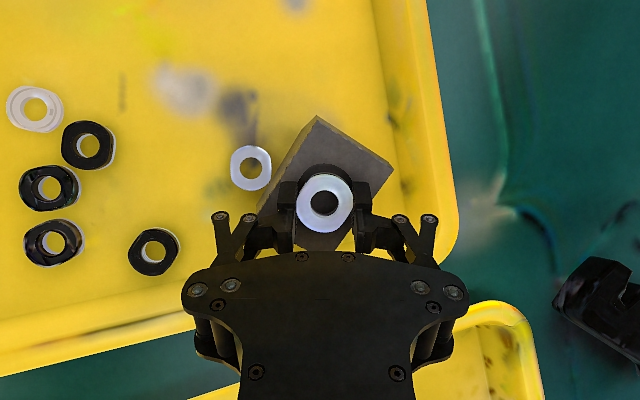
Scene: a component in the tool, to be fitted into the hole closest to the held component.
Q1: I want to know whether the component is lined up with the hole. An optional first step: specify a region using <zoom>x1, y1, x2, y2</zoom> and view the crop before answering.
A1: <zoom>270, 130, 380, 240</zoom>
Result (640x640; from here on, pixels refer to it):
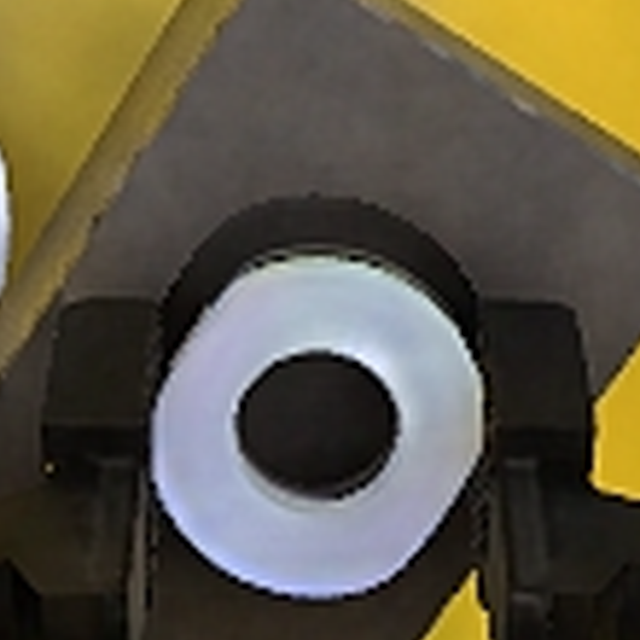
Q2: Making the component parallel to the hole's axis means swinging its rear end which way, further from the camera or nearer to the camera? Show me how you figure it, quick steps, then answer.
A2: If it were straight, the component would be seen about 21° from end-on
It's seen about 13° from end-on
Its rear end leans 21 - 13 = 8° nearer to the camera, so its leading end points further from the camera
So: further
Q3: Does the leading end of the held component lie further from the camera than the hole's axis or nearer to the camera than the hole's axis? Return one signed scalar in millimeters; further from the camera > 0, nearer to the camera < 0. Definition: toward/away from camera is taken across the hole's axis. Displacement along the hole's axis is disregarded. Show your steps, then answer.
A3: Leading end at (316, 406), hole at (311, 369)
Gap along the axis ≈ 3.5 mm
Pushed straight in, it lands at (314, 392)
Its miss has a component of 23.3 px further from the camera
Scale that way ≈ 11.05 px/mm
Offset = 23.3 / 11.05 = 2.1 mm
So: 2.1
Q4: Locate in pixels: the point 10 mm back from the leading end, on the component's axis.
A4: (317, 434)
